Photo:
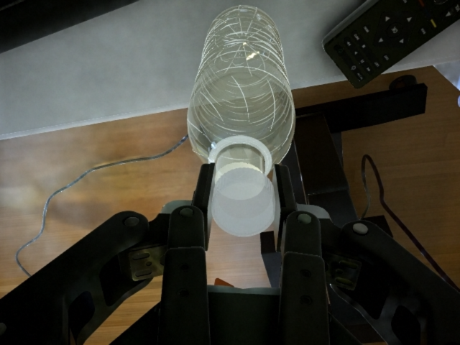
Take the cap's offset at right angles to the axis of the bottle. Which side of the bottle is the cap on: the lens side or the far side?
the far side

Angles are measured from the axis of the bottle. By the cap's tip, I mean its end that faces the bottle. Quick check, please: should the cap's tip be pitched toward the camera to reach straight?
Yes

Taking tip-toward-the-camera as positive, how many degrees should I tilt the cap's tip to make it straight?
15 degrees

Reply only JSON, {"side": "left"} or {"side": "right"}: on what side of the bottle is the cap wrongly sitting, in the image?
{"side": "right"}

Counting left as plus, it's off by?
-2.1 mm
